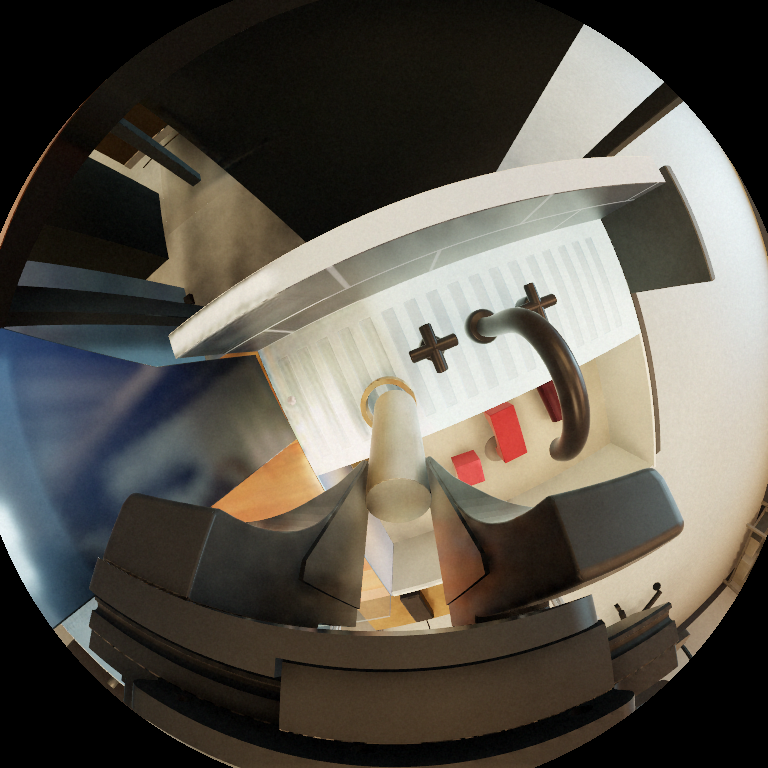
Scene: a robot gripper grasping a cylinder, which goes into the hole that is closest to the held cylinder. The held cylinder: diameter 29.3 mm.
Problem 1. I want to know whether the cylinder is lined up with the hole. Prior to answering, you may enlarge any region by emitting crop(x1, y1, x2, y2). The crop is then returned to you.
crop(270, 350, 480, 560)
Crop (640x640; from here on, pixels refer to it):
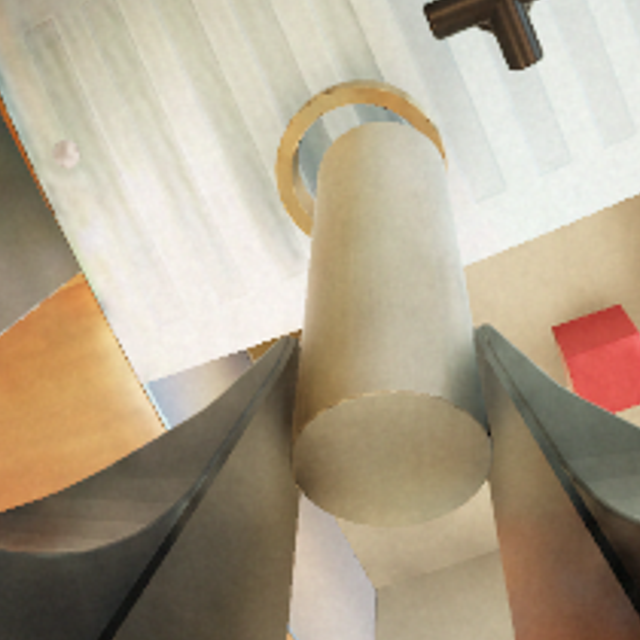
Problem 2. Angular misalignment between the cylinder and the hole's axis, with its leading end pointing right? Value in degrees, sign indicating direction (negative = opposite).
-2
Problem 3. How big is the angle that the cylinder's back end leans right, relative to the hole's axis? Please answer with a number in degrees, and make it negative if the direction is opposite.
2
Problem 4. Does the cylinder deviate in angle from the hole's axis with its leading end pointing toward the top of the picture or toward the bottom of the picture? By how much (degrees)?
up, 15 deg
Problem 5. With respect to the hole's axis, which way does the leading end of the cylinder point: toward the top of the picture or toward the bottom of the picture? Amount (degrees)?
up, 15 deg
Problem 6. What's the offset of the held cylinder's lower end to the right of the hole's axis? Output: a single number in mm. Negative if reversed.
5
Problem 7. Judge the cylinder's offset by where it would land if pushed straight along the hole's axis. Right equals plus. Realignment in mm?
-5 mm
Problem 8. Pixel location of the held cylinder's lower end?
(382, 179)
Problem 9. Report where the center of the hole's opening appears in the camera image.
(361, 172)
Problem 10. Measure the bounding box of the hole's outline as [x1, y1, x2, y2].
[292, 104, 430, 239]
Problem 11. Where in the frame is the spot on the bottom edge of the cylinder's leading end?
(381, 233)
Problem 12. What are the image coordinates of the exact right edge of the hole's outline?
(431, 173)
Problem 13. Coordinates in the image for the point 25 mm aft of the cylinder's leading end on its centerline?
(384, 236)
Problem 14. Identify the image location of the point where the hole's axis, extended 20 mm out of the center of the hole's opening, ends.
(358, 193)
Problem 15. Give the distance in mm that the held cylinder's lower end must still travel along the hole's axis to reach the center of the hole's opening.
Unclear from nearly end-on: roughly 1 to 23 mm. A look from the side would help.
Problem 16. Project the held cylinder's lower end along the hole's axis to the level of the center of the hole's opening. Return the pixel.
(382, 174)
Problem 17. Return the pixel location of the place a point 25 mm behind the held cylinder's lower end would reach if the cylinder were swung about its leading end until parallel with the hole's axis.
(381, 207)
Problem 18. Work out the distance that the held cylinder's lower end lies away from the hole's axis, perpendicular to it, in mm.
5 mm
